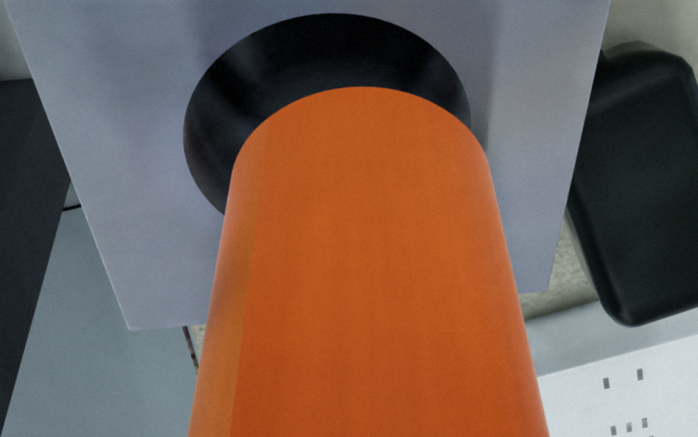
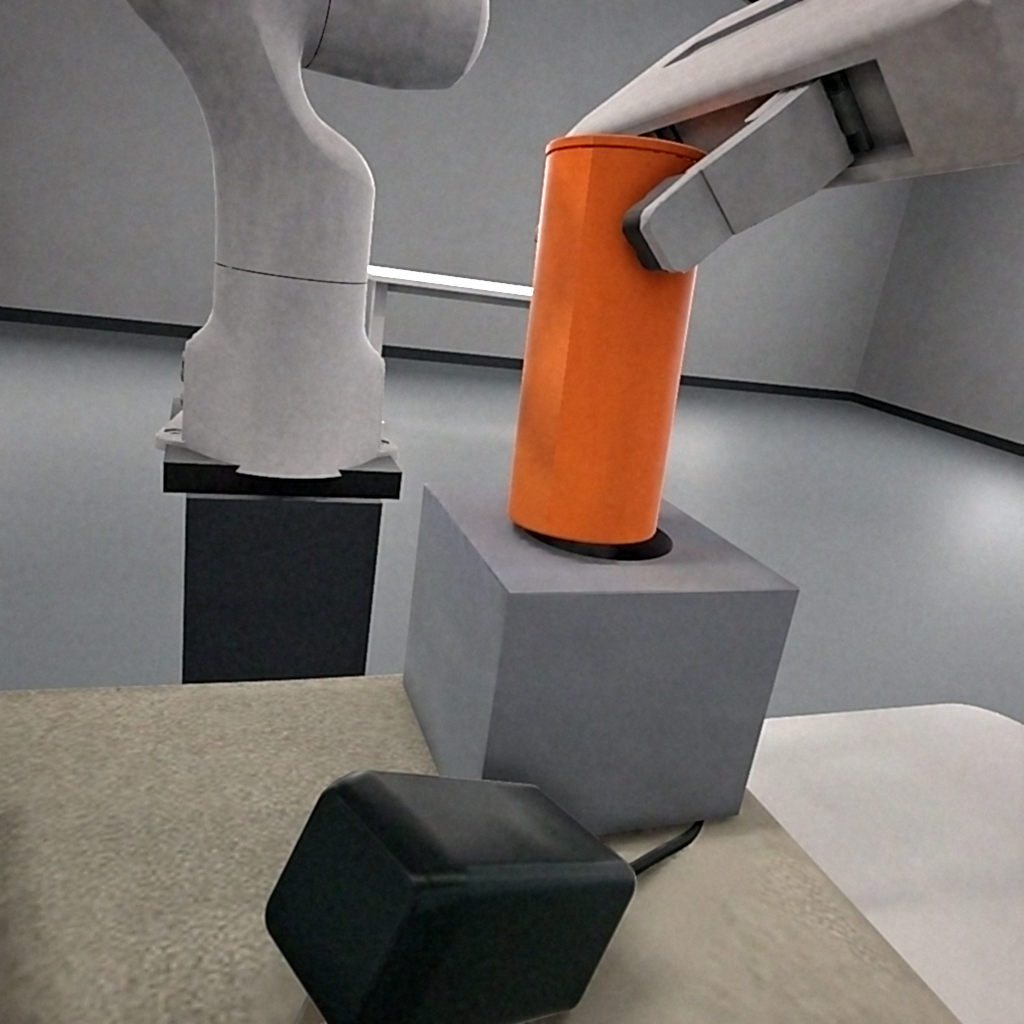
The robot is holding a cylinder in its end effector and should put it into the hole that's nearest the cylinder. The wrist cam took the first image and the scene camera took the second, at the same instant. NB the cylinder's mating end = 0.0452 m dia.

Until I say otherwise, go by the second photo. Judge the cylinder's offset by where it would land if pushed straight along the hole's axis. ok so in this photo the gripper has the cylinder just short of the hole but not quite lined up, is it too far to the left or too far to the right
too far to the left
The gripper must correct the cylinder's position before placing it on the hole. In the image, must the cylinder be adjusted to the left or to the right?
To the right
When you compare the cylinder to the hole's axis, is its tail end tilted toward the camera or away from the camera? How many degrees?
away, 5°
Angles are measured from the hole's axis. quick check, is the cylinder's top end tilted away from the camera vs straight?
yes
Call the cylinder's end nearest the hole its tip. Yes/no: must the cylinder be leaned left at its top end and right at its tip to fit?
no
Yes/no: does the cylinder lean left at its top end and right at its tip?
yes
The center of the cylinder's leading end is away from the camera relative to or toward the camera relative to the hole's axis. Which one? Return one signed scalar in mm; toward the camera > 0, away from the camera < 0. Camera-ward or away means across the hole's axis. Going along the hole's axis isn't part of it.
8
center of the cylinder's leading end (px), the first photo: (360, 193)
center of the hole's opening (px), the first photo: (329, 143)
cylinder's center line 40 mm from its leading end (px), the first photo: (365, 387)
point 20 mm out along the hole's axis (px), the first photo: (339, 222)
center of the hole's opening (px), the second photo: (595, 531)
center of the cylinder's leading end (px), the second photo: (580, 522)
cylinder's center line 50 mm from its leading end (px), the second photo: (602, 357)
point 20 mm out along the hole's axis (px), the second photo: (606, 470)
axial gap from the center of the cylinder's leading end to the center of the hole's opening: 5 mm
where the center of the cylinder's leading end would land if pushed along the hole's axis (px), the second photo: (578, 536)
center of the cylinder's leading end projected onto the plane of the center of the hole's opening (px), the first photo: (357, 177)
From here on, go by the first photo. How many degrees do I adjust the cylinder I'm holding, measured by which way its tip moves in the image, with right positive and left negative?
-5°
